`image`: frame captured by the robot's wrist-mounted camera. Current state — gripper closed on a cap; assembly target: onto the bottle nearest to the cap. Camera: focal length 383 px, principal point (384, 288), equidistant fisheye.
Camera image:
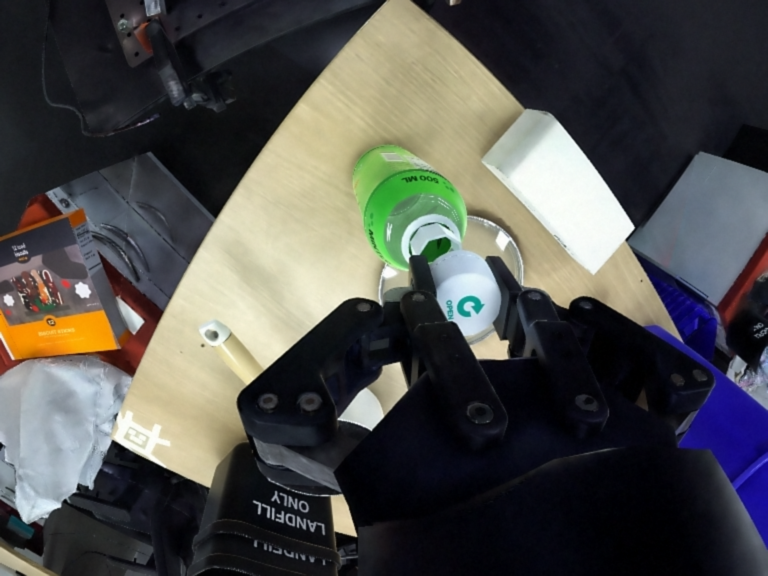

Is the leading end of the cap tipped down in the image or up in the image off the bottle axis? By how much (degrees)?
up, 2.7 degrees
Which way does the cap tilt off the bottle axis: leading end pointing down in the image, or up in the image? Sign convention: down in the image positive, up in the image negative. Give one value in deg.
-2.7
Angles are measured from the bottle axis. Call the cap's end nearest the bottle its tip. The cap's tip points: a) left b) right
b
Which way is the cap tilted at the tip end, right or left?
Right
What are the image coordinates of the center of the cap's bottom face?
(457, 281)
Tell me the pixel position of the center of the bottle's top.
(440, 257)
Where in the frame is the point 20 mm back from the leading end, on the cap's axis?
(466, 306)
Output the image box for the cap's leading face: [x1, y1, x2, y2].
[423, 249, 490, 309]
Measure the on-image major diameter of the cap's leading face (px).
68 px
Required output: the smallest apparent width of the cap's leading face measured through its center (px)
58 px
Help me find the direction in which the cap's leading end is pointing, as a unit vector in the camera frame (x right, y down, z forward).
[0.00, -0.50, 0.86]
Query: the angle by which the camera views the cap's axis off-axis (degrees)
31.0 degrees
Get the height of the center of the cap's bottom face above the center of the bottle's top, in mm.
25.5 mm
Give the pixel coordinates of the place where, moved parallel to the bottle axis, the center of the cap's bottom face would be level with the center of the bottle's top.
(442, 258)
